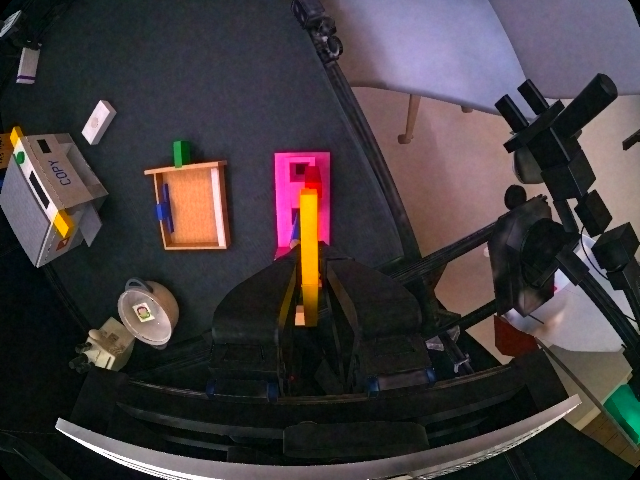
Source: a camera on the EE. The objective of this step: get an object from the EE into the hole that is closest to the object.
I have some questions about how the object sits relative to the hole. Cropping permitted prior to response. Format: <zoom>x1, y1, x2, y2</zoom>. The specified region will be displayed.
<zoom>260, 120, 360, 220</zoom>
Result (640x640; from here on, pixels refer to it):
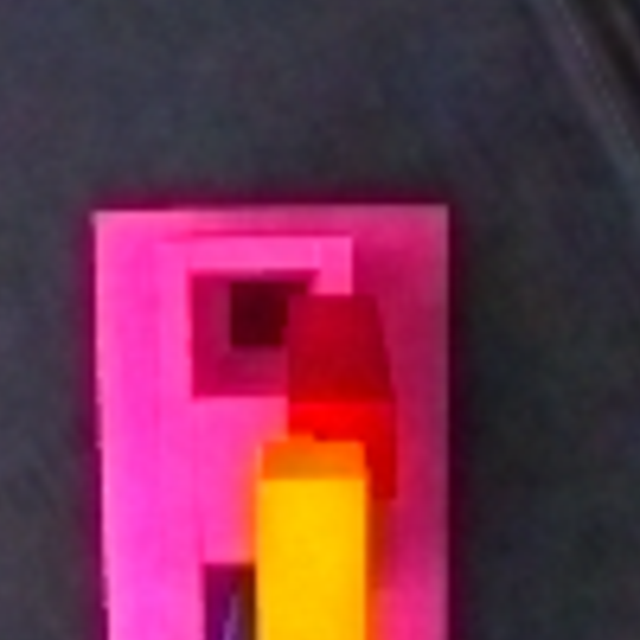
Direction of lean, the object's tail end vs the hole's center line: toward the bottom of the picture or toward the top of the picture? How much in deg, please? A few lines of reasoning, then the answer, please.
Leading end at (332, 338)
50 mm back along its center line: (339, 429)
If it were straight, that would be at (332, 366)
The difference has a component of 64.2 px toward the bottom of the picture
At about 6.92 px/mm, that's 64.2 / 6.92 = 9.3 mm
Its tail end leans asin(9.3 / 50) = 11° that way, so its leading end points toward the top of the picture
Final answer: 11 deg down
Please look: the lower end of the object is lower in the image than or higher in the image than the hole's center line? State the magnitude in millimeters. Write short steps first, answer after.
Leading end at (332, 338), hole at (254, 335)
Gap along the axis ≈ 2.9 mm
Pushed straight in, it lands at (332, 336)
Its miss has a component of 1.9 px toward the bottom of the picture
Scale that way ≈ 5.74 px/mm
Offset = 1.9 / 5.74 = 0.3 mm
Final answer: 0.3 mm lower
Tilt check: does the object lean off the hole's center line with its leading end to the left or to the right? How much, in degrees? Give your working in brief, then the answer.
Leading end at (332, 338)
50 mm back along its center line: (339, 429)
If it were straight, that would be at (332, 366)
The difference has a component of 6.1 px to the right
At about 7.01 px/mm, that's 6.1 / 7.01 = 0.9 mm
Its tail end leans asin(0.9 / 50) = 1° that way, so its leading end points to the left
Final answer: 1 deg left
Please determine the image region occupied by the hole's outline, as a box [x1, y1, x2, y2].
[190, 271, 319, 399]
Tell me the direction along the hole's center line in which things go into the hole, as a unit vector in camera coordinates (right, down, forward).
[-0.03, -0.32, 0.95]
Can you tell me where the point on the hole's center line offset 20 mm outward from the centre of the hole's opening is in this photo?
(249, 345)
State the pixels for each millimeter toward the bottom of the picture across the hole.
5.7
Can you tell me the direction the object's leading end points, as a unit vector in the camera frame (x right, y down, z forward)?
[-0.05, -0.49, 0.87]
